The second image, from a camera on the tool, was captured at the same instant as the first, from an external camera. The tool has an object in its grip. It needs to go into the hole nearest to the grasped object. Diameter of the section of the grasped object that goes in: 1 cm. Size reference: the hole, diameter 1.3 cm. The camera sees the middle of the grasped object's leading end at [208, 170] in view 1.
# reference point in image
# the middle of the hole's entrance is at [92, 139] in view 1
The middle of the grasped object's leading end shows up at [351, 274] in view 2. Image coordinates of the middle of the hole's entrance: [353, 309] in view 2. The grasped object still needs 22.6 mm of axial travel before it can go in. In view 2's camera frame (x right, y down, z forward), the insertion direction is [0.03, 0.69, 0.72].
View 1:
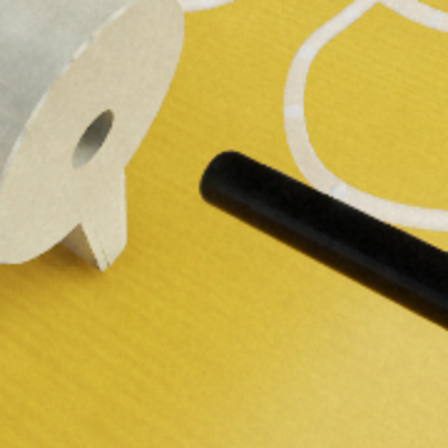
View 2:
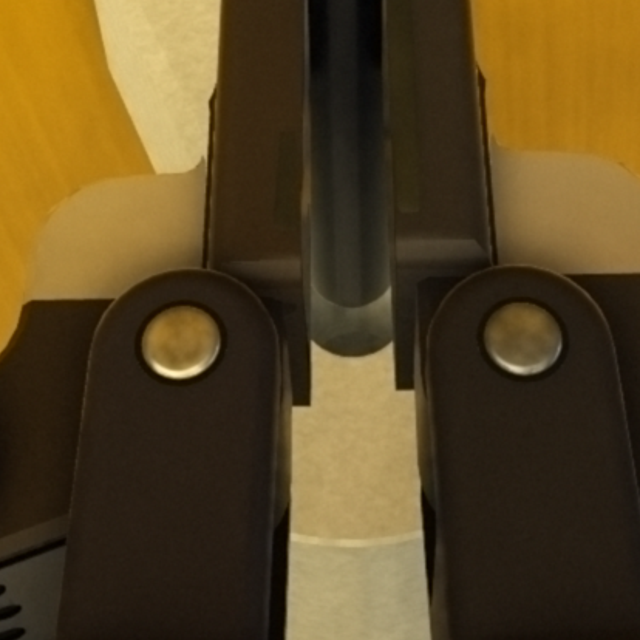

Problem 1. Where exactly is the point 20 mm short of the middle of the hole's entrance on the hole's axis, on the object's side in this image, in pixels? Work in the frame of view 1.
[181, 195]

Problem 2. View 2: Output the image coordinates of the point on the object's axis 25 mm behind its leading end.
[349, 167]

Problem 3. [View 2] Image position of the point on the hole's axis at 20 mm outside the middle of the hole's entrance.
[348, 221]

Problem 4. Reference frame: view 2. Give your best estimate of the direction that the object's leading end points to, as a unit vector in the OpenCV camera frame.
[0.01, 0.61, 0.79]

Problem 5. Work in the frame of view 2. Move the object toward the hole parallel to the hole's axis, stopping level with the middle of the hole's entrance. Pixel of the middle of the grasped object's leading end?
[356, 373]

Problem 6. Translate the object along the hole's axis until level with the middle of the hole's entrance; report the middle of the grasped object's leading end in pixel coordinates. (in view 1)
[101, 106]

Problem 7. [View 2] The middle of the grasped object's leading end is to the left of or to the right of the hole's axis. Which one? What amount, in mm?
0.1 mm right

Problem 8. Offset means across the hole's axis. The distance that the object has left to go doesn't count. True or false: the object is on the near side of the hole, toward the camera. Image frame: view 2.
True

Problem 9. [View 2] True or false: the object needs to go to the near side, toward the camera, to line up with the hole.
False

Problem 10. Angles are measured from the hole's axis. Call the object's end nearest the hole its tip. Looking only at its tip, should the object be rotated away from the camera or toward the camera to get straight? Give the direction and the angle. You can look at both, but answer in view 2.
Toward the camera, 6°

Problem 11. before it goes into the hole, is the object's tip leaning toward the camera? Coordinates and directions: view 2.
no
